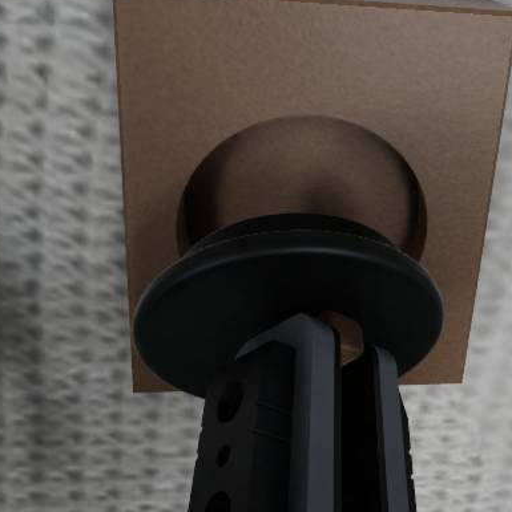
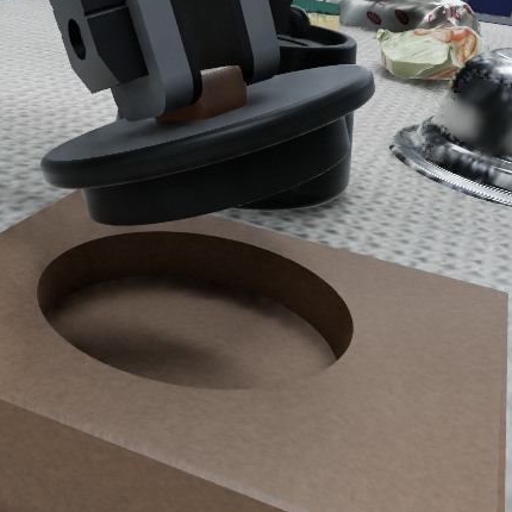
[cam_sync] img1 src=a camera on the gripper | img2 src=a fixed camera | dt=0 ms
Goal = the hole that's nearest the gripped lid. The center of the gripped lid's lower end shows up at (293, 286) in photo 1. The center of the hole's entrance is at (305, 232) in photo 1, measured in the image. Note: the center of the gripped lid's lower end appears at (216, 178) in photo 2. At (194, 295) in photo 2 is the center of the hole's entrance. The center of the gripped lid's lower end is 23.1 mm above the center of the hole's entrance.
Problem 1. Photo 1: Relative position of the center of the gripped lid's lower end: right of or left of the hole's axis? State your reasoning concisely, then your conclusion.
Leading end at (293, 286), hole at (305, 232)
Gap along the axis ≈ 23.1 mm
Pushed straight in, it lands at (293, 233)
Its miss has a component of 11.7 px left
Scale that way ≈ 4.16 px/mm
Offset = 11.7 / 4.16 = 2.8 mm
Answer: left
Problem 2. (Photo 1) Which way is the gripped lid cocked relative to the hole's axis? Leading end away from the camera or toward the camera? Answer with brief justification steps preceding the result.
If it were straight, the gripped lid would be seen about 33° from end-on
It's seen about 56° from end-on
Its back end leans 56 - 33 = 23° away from the camera, so its leading end points toward the camera
Answer: toward
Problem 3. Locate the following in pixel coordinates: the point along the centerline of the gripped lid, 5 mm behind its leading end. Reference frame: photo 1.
(293, 307)
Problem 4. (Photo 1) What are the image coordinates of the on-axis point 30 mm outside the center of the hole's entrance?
(308, 305)
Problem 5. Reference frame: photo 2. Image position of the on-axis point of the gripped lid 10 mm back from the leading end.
(202, 125)
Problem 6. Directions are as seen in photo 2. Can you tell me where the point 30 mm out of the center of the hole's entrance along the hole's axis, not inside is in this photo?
(216, 145)
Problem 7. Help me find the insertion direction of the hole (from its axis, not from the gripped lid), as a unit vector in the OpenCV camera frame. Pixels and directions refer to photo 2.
[-0.10, 0.88, 0.46]
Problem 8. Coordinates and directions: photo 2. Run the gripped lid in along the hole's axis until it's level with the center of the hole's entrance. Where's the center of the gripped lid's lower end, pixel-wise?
(199, 289)
